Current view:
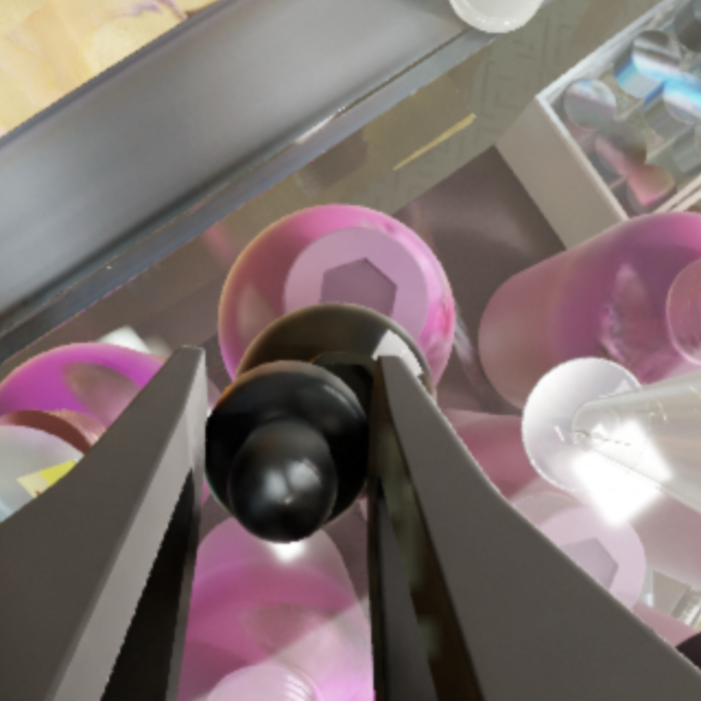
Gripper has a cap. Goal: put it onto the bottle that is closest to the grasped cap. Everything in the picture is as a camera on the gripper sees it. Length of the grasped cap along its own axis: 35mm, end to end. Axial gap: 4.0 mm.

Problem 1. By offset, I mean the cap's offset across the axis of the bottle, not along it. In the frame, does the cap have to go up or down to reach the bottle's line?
It has to go up in the frame.

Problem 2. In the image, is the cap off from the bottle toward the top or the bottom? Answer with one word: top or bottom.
bottom

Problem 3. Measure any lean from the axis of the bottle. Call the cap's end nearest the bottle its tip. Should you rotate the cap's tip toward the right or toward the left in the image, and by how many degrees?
Toward the left, 2°

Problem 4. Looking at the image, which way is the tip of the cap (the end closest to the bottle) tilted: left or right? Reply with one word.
right

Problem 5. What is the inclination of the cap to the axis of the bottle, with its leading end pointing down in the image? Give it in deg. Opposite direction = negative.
-8

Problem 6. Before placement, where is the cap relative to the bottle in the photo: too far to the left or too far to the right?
It's too far to the left.
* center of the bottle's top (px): (344, 408)
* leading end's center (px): (288, 437)
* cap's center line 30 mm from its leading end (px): (281, 492)
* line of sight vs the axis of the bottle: 4 degrees
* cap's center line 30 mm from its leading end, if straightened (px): (289, 454)
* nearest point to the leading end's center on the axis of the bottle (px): (345, 409)
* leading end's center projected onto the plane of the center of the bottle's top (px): (288, 435)
